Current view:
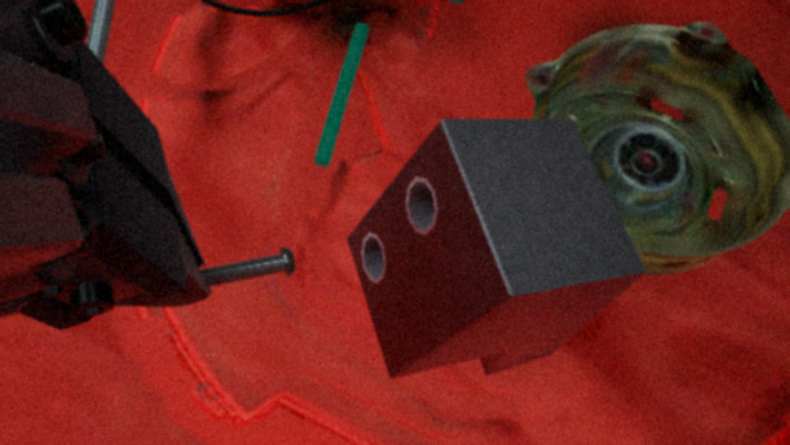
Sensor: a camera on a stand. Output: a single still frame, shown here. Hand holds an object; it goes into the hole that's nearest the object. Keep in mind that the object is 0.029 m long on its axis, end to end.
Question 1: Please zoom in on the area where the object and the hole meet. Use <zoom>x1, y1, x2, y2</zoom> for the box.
<zoom>200, 80, 470, 350</zoom>
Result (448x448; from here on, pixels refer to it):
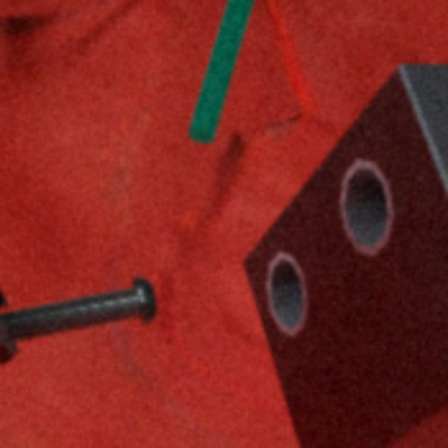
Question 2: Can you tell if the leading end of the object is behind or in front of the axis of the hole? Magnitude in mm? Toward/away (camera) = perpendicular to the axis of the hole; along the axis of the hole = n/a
0.4 mm behind
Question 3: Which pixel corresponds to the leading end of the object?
x=155, y=297
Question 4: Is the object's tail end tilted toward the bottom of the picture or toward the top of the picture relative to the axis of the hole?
Down
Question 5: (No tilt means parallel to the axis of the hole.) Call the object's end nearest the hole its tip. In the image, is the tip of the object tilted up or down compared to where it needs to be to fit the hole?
up
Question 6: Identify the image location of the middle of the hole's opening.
x=286, y=293
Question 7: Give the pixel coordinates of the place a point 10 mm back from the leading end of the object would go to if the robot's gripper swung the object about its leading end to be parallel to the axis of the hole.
x=81, y=306
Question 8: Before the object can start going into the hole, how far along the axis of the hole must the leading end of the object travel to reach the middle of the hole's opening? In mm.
19.0 mm
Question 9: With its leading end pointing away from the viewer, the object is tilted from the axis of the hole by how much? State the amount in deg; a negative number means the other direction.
-13.9
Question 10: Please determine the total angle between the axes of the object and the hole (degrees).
14.6
